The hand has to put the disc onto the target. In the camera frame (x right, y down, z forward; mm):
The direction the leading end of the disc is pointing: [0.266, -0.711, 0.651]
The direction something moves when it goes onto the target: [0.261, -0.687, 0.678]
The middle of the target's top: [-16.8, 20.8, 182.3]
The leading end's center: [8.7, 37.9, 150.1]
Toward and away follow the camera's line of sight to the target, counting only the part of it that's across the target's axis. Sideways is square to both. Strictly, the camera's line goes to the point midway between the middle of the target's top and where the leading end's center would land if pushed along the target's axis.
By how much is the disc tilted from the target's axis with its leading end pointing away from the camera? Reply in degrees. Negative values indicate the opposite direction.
-2

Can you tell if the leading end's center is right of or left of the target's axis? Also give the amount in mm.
31 mm right

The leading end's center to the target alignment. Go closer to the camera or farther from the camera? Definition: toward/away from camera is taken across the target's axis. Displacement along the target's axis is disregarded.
Farther
